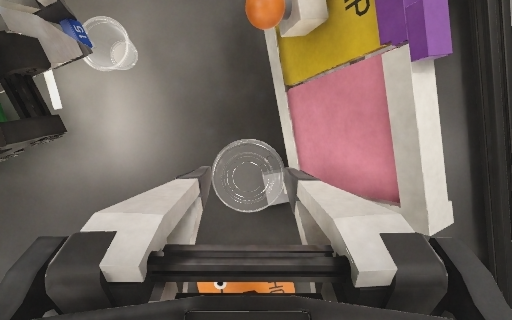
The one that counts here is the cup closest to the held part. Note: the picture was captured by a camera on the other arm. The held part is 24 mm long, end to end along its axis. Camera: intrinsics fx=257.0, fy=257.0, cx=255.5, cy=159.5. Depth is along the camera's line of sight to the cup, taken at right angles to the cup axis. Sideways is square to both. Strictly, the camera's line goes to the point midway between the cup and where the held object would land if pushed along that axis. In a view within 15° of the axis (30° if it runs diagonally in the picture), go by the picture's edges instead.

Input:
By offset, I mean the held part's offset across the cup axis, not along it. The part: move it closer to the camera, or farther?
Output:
Closer
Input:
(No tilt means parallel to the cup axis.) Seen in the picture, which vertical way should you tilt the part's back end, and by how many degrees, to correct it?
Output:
Up, 11.7°
